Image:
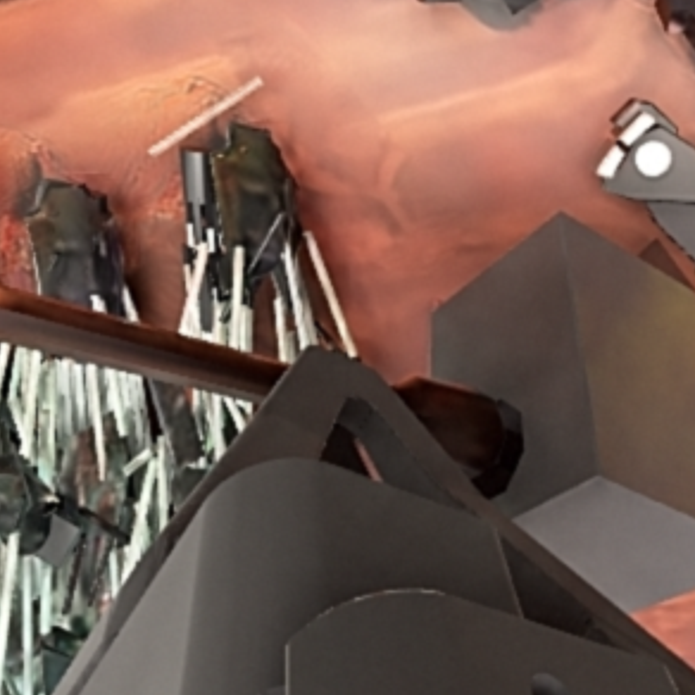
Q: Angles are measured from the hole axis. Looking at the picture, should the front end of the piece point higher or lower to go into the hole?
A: lower
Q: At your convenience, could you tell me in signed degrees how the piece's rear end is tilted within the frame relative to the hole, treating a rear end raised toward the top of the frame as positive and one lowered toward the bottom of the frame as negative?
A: -7°
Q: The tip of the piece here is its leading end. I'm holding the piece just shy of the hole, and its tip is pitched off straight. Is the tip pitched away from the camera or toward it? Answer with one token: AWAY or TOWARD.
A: AWAY
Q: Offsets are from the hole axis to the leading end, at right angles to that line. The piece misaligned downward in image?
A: No
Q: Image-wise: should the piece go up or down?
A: Down
